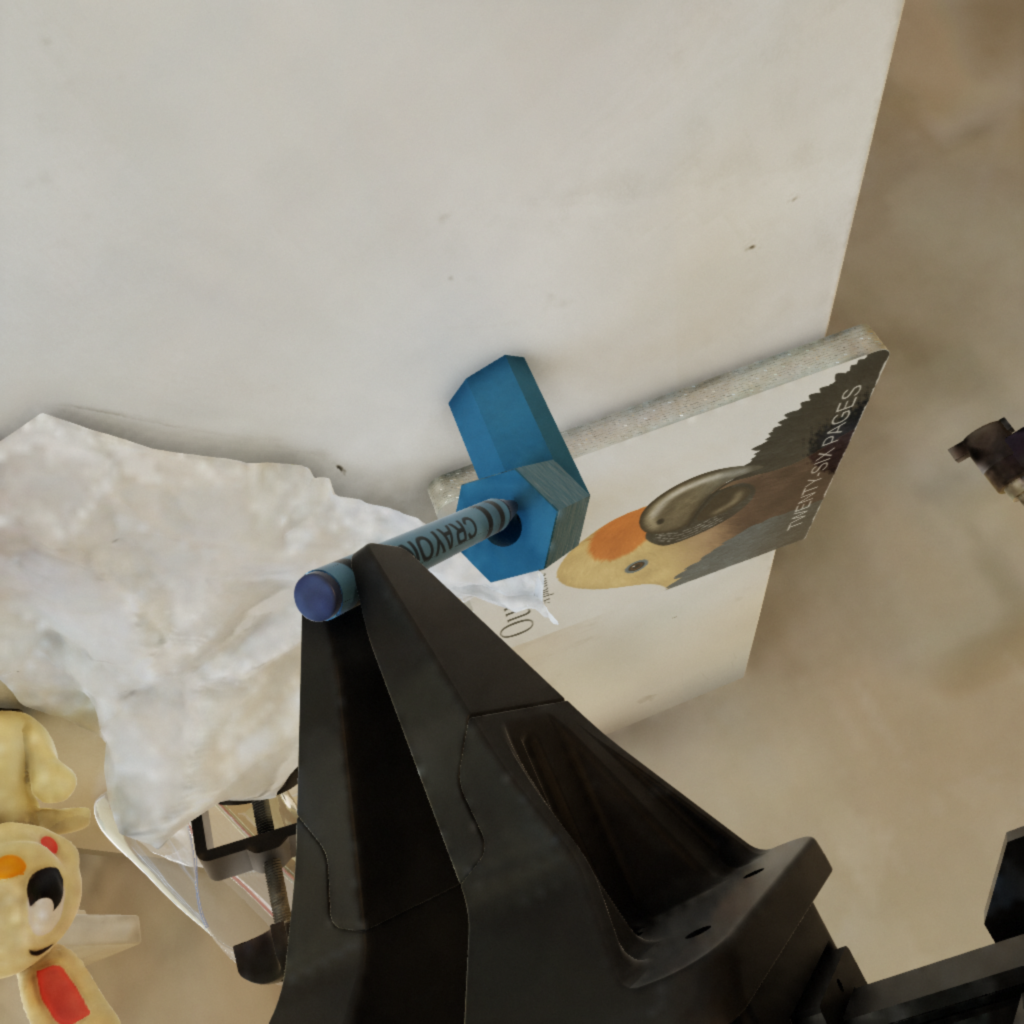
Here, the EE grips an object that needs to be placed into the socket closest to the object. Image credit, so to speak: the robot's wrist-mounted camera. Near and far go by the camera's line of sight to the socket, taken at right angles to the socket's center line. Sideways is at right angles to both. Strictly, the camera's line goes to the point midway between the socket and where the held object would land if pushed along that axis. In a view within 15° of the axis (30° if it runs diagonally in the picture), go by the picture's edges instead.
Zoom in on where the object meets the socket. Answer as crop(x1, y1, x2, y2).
crop(460, 450, 580, 570)
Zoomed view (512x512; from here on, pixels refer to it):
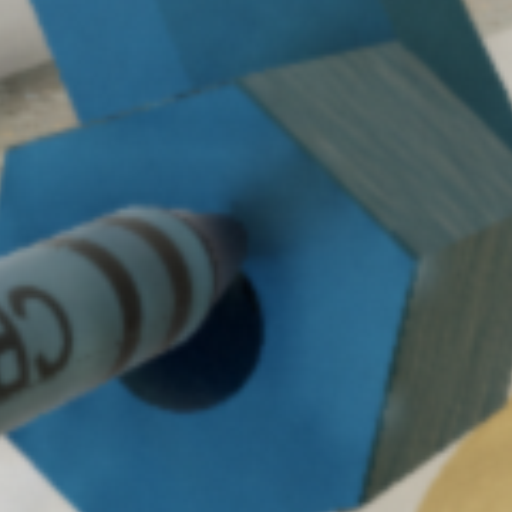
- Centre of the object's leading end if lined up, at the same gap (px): (176, 328)
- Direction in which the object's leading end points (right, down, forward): [0.34, -0.16, 0.93]
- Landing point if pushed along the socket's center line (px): (227, 241)
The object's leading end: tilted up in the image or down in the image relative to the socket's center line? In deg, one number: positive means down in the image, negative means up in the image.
-1
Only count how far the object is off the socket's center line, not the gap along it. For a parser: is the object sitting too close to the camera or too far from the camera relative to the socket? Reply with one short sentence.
It is too close to the camera.
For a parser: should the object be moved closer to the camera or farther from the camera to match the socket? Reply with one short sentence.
It should be moved farther from the camera.
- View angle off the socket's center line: 20 degrees
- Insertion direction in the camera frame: [0.30, -0.12, 0.95]
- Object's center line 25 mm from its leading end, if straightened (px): (73, 298)
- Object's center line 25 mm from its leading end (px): (54, 320)
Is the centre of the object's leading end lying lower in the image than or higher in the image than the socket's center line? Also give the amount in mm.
Higher, 4 mm
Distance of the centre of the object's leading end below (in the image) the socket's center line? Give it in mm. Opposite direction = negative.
-4
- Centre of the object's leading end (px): (223, 242)
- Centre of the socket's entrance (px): (180, 326)
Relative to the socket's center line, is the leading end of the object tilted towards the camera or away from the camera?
Towards
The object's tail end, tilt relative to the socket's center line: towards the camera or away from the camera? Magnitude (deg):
Away, 3 degrees
